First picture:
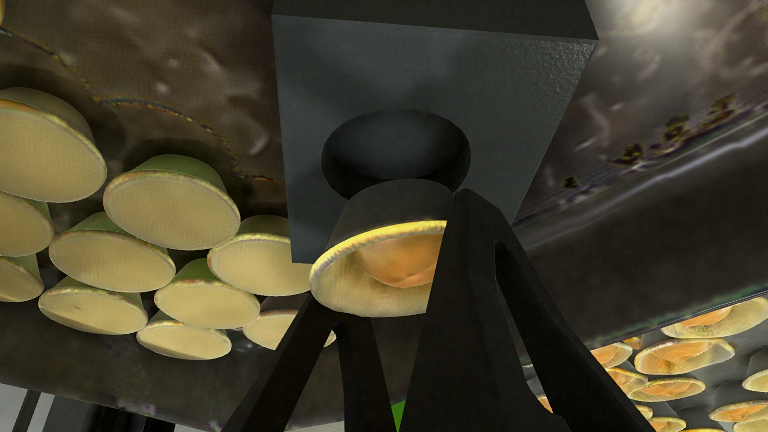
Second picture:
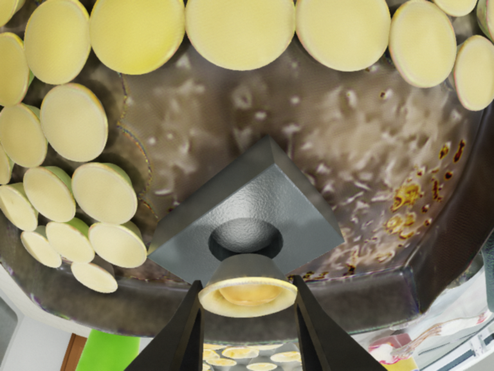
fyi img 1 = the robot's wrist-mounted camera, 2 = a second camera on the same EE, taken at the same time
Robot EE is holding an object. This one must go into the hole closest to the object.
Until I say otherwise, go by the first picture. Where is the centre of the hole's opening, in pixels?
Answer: (397, 165)
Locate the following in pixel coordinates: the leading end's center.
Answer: (398, 208)
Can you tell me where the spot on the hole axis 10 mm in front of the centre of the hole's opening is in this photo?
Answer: (397, 190)
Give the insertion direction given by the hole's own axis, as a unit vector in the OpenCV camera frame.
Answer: [0.00, -0.81, 0.59]
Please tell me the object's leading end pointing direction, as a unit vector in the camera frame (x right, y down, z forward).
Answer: [-0.12, -0.86, 0.50]
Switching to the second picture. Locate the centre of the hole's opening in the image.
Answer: (245, 245)
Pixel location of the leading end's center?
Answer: (247, 266)
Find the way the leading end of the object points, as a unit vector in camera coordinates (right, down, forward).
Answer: [-0.03, -0.69, 0.72]
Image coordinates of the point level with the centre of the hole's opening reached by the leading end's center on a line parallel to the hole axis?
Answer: (246, 245)
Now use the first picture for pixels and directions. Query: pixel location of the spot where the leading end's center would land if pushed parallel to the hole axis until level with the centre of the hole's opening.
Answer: (397, 163)
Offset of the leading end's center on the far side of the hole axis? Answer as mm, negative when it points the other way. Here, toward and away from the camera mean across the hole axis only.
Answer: -0.6
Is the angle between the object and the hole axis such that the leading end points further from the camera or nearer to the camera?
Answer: Nearer
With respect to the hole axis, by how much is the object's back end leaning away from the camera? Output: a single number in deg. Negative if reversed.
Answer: +6
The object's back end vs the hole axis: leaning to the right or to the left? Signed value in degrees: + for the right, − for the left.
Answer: +7
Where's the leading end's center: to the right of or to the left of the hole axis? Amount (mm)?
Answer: 0.2 mm right
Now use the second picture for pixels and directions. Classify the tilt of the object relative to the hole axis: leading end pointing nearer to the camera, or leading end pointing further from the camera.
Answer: Nearer
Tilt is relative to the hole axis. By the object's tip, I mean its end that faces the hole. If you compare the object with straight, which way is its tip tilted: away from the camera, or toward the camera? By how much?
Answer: Toward the camera, 9 degrees
